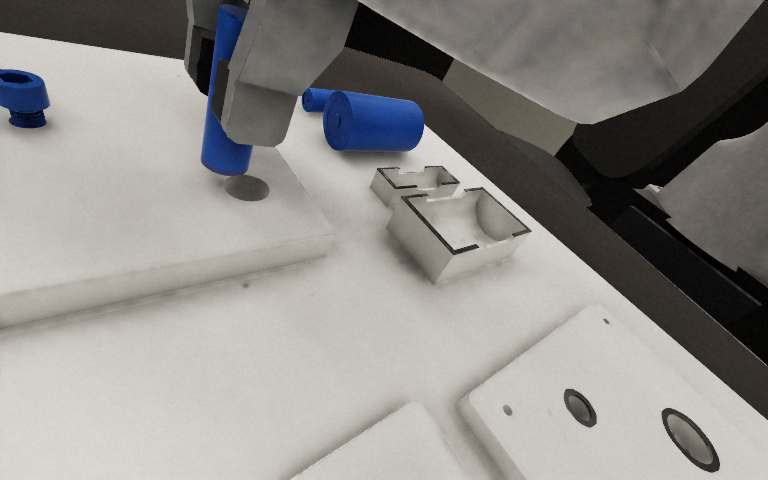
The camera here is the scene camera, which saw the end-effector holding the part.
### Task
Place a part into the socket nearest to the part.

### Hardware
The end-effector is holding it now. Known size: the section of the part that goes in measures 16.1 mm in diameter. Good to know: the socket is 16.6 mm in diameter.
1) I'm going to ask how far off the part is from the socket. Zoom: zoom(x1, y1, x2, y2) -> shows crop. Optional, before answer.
zoom(150, 90, 310, 250)
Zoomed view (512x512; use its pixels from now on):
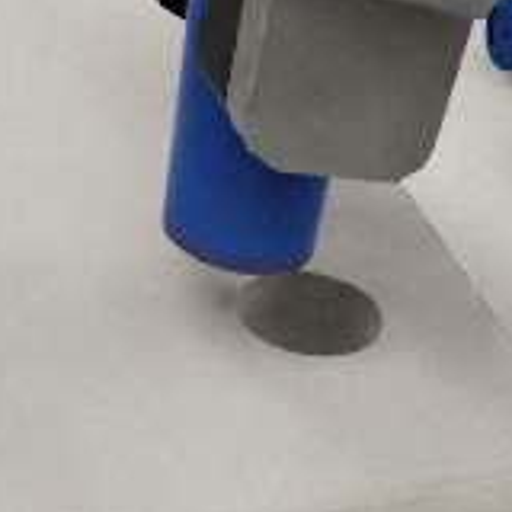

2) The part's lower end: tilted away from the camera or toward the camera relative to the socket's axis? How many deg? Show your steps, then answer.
If it were straight, the part would be seen about 57° from end-on
It's seen about 58° from end-on
Its upper end leans 58 - 57 = 1° away from the camera, so its lower end points toward the camera
=> Toward, 1°

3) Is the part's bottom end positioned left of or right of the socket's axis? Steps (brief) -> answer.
Lower end at (239,237), socket at (311,311)
Gap along the axis ≈ 8.0 mm
Pushed straight in, it lands at (235,293)
Its miss has a component of 77.3 px left
Scale that way ≈ 9.09 px/mm
Offset = 77.3 / 9.09 = 8.5 mm
=> Left

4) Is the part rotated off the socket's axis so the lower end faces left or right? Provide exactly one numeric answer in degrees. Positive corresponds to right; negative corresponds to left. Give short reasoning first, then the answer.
Lower end at (239,237)
10 mm back along its center line: (252,160)
If it were straight, that would be at (246,160)
The difference has a component of 6.0 px right
At about 10.17 px/mm, that's 6.0 / 10.17 = 0.6 mm
Its upper end leans asin(0.6 / 10) = 3° that way, so its lower end points left
=> -3

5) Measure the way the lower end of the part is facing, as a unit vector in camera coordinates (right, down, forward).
[-0.40, 0.72, 0.56]

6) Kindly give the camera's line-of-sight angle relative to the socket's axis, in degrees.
54°

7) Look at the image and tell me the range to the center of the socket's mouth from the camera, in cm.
14.5 cm
